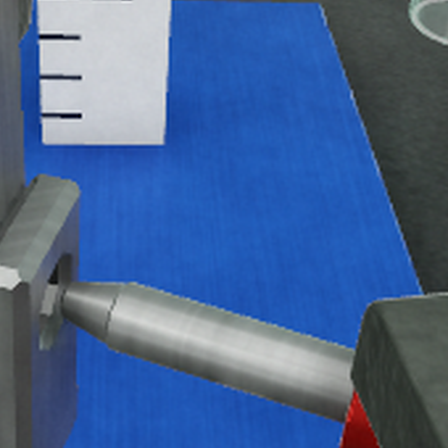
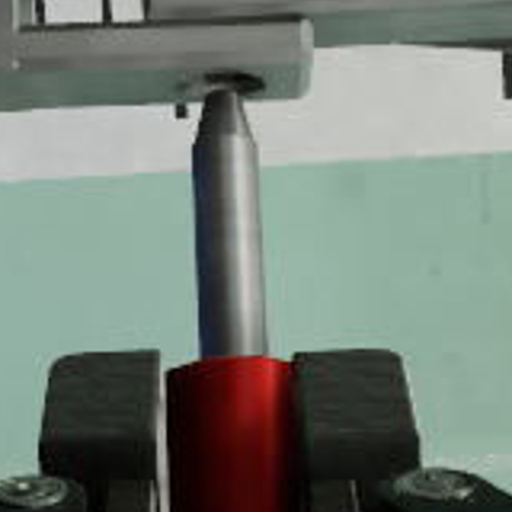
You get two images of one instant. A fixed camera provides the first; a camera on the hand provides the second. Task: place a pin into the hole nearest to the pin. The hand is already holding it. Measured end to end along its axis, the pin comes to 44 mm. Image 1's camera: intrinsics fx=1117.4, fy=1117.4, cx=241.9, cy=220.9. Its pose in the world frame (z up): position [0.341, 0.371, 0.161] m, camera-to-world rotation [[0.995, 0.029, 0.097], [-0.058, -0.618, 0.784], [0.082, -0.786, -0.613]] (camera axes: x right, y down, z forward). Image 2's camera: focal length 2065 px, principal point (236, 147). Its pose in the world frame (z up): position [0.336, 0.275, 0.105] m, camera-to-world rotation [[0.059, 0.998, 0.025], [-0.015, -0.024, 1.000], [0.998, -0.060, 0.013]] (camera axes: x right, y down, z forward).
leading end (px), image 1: (65, 298)
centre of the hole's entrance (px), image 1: (54, 300)
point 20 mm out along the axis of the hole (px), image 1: (329, 364)
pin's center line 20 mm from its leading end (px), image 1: (334, 381)
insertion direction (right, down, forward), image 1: [-0.97, -0.22, 0.10]
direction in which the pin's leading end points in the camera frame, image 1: [-0.94, -0.27, 0.19]
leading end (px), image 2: (222, 93)
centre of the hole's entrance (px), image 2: (219, 83)
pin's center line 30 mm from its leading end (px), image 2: (240, 487)
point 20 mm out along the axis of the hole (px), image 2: (228, 346)
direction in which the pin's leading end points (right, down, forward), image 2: [-0.04, -0.94, 0.35]
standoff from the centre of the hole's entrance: 1 mm
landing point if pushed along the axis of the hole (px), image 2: (221, 84)
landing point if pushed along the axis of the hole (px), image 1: (56, 296)

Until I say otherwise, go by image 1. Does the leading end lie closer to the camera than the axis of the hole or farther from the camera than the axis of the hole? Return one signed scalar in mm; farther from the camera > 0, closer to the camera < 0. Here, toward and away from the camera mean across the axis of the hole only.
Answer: 0

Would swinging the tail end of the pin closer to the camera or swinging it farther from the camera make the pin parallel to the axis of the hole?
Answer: farther

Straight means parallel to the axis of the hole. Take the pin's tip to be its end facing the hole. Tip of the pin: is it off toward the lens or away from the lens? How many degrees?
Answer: Away from the lens, 5.0°

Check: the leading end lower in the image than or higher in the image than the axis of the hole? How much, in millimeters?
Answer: 0 mm

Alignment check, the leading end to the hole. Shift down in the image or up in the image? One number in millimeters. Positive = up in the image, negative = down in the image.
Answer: 0

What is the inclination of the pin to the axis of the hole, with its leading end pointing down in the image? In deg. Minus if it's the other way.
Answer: -3.9

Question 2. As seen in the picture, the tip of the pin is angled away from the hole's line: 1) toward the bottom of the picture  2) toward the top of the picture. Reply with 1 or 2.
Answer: 2

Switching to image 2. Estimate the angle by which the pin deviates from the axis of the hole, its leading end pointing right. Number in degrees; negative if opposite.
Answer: -0.7
